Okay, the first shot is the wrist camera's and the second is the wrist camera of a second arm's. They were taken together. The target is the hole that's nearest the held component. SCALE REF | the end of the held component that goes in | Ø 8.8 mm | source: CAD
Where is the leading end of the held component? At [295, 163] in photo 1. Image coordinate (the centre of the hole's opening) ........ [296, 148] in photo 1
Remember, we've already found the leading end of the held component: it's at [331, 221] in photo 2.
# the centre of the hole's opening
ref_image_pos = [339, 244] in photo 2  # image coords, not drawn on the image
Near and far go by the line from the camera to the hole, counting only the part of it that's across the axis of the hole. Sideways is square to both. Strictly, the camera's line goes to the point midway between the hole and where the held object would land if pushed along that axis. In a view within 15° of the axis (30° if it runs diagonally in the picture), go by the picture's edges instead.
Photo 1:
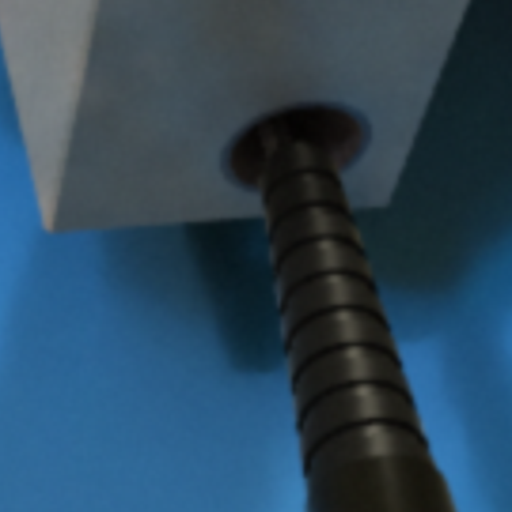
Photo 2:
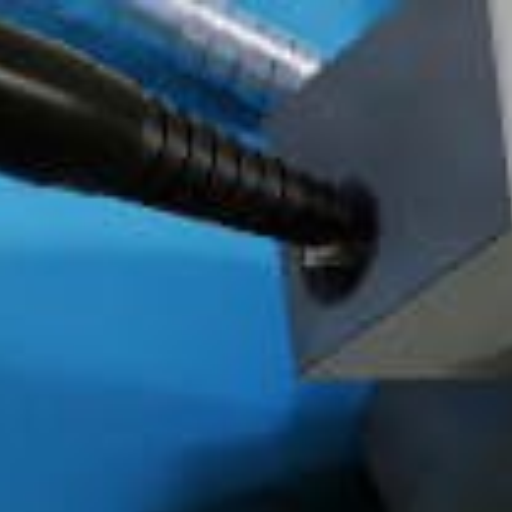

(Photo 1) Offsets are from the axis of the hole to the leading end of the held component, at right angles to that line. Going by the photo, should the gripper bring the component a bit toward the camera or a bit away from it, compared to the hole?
A bit away from the camera, 2.6 mm.
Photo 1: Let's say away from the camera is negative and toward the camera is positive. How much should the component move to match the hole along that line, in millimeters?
-2.6 mm
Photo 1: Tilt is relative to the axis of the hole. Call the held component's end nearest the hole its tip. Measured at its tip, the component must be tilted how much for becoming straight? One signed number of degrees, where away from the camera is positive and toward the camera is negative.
-12°
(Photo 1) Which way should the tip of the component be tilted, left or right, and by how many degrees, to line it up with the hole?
Left, 2 degrees
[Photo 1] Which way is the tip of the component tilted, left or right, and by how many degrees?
Right, 2 degrees
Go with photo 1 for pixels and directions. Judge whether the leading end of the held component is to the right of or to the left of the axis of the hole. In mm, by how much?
left, 0.4 mm
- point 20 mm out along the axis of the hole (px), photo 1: [355, 350]
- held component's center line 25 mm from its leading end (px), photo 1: [349, 389]
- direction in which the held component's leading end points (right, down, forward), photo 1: [-0.17, -0.75, 0.64]
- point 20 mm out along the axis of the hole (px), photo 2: [198, 241]
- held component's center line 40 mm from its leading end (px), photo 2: [78, 128]
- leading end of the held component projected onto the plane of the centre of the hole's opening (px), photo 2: [352, 221]
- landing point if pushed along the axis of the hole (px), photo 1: [286, 133]
